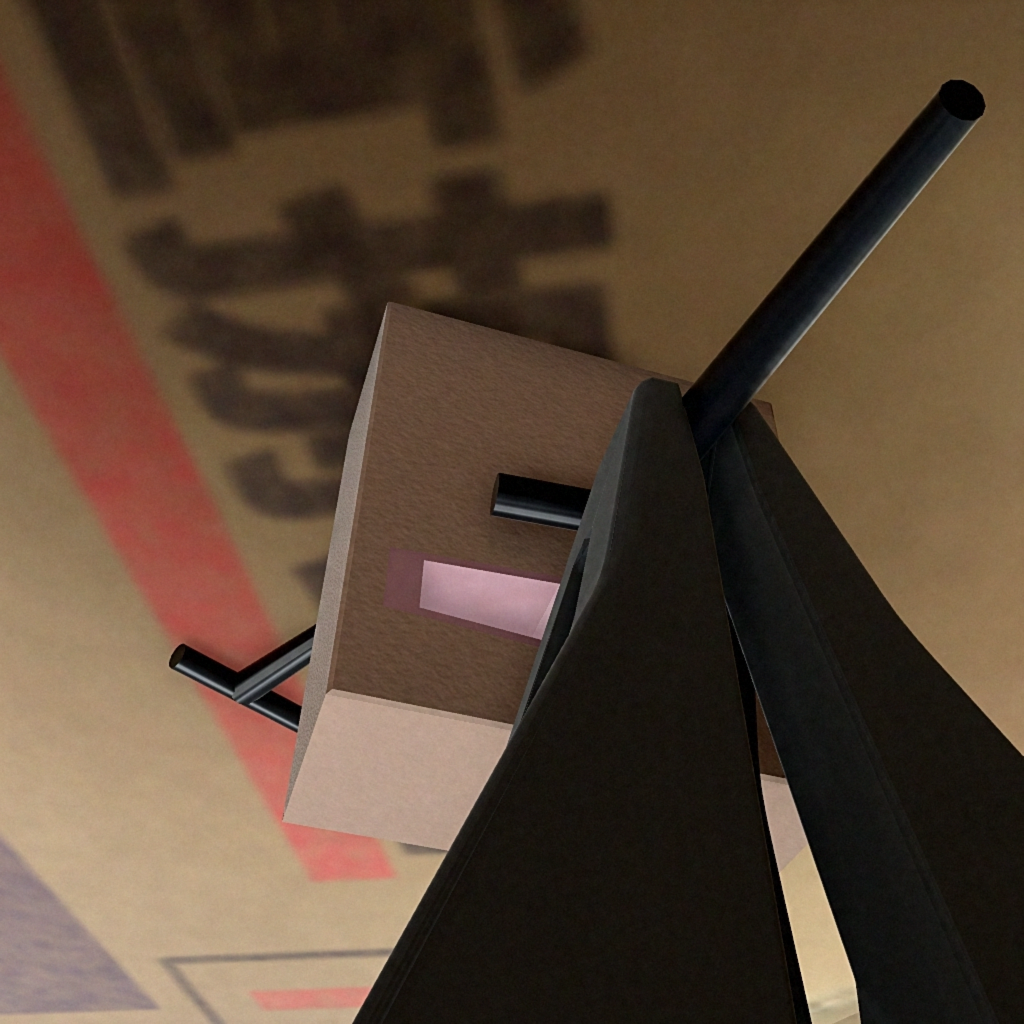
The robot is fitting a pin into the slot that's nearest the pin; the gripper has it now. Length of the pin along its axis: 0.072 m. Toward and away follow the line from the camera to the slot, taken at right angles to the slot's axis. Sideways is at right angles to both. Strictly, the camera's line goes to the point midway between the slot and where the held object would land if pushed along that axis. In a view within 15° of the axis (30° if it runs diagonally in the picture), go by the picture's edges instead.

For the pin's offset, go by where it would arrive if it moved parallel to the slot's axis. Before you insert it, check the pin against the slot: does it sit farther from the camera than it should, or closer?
Farther

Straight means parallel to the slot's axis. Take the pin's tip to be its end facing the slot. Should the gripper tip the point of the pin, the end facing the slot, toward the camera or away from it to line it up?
Toward the camera
